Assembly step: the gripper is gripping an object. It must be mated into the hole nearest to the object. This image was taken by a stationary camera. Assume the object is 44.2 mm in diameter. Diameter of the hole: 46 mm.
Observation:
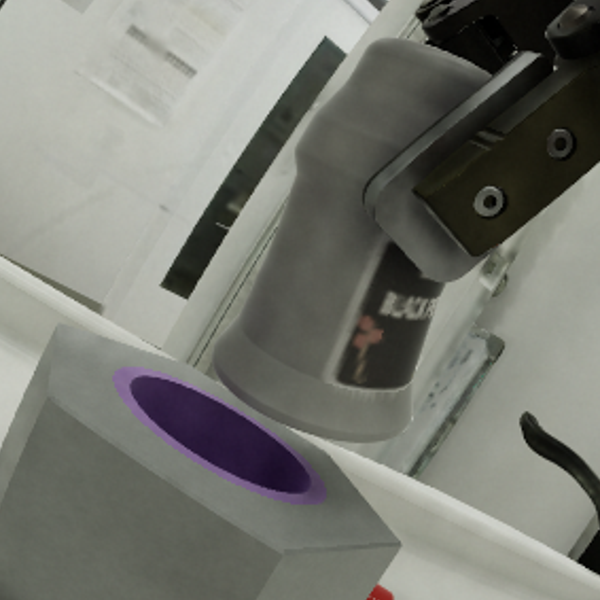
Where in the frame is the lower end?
[311, 385]
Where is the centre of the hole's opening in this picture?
[222, 431]
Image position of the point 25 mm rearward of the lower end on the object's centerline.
[353, 276]
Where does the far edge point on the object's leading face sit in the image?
[323, 349]
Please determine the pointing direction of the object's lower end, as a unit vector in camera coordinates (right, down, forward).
[-0.39, 0.85, 0.36]
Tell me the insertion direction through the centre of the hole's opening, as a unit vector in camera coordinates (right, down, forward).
[-0.54, 0.84, 0.06]
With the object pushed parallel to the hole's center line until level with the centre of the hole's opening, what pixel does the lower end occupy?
[264, 462]
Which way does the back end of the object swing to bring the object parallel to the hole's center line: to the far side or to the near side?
Far side
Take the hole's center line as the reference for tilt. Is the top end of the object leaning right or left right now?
Left
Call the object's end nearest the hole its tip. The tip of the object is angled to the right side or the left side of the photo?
It is angled to the right side.
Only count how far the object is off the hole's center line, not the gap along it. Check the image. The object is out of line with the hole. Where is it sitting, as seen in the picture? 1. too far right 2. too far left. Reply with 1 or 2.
1
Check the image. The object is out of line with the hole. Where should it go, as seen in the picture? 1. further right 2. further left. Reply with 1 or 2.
2
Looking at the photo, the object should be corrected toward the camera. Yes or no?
No
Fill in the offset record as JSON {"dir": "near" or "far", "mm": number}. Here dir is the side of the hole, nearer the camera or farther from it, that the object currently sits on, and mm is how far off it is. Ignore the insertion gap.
{"dir": "near", "mm": 3.5}
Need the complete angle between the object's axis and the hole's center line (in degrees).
19
